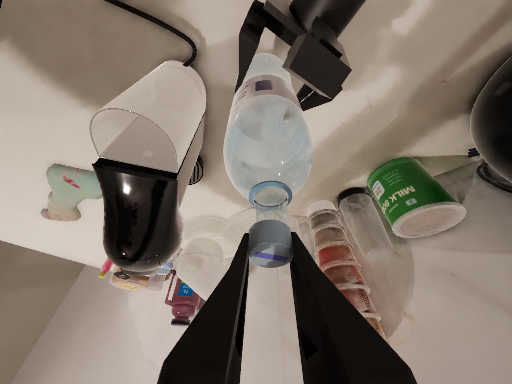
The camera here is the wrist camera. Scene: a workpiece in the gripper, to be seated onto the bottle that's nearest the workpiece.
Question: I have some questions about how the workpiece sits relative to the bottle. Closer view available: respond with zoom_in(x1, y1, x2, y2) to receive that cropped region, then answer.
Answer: zoom_in(230, 180, 330, 280)
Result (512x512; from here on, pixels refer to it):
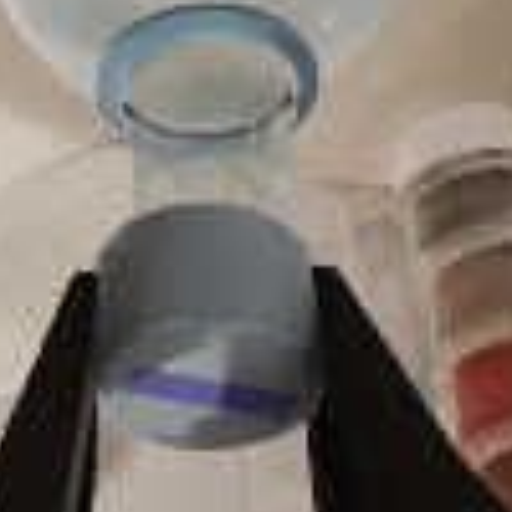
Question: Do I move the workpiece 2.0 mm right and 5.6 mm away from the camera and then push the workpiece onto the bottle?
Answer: No. That move goes the wrong way. Tilt the workpiece's tail end 8° away from the camera, pivoting on its leading end. Shift the workpiece 2.0 mm right and 5.6 mm toward the camera. Then slide it straight on.
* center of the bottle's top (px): [213, 198]
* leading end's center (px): [202, 275]
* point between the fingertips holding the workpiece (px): [201, 296]
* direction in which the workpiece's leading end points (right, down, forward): [0.02, -0.64, 0.77]
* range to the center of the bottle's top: 12.8 cm
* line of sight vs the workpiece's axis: 52°
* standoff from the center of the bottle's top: 8.4 mm
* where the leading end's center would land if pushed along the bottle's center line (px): [199, 222]
